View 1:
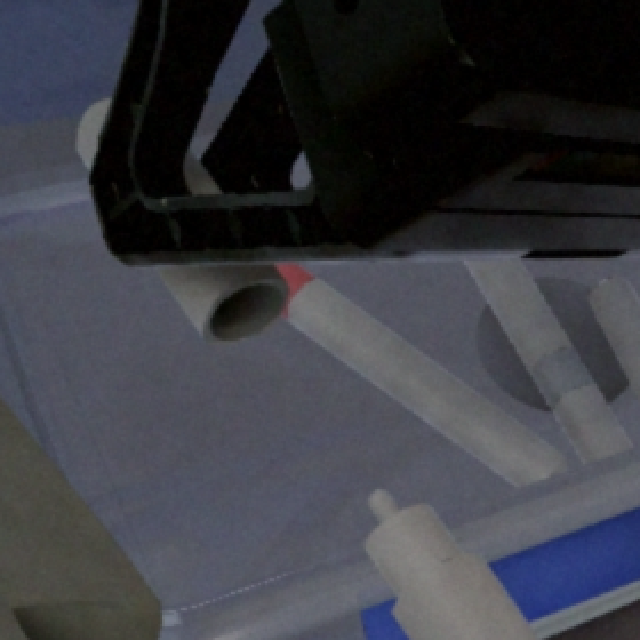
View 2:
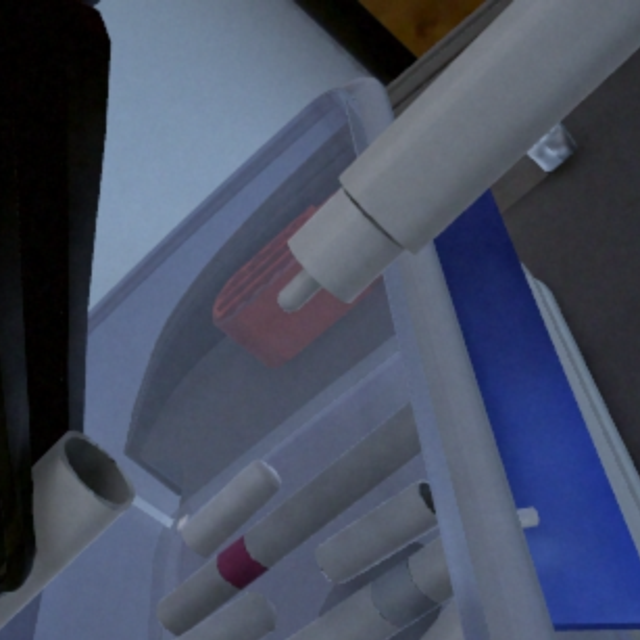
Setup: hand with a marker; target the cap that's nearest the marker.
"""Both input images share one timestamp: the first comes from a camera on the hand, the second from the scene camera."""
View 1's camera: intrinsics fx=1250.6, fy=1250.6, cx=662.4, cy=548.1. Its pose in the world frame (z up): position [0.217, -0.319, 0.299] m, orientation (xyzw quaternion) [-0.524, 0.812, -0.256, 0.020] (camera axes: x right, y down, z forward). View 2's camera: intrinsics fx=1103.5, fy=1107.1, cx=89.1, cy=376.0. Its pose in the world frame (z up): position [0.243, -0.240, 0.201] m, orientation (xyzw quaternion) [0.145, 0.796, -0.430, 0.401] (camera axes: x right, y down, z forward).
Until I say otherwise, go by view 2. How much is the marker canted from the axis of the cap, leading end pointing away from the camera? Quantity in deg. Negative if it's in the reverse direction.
1
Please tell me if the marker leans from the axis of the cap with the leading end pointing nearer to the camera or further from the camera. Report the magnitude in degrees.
further, 1°
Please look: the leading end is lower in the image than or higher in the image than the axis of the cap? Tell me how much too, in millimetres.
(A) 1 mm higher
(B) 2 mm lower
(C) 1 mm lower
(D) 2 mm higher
B
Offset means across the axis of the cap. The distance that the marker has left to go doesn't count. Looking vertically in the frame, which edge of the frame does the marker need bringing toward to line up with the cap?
The top edge
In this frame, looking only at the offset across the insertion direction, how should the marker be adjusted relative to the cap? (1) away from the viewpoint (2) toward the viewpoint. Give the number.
2
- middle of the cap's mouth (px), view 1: (246, 312)
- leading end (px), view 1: (374, 492)
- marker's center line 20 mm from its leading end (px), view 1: (454, 610)
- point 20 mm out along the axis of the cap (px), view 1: (322, 420)
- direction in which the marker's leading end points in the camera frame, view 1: [-0.58, -0.78, 0.24]
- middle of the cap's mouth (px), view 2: (96, 470)
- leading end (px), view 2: (281, 308)
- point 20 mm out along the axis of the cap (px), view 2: (202, 366)
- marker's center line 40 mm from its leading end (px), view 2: (548, 49)
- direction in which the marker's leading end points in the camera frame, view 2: [-0.64, 0.66, 0.39]
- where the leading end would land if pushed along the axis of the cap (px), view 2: (108, 475)
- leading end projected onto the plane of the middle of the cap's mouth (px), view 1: (252, 319)
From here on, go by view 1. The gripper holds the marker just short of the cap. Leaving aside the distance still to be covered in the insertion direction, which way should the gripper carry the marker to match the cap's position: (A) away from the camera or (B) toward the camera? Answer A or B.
B
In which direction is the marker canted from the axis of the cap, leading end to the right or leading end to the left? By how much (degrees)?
right, 1°
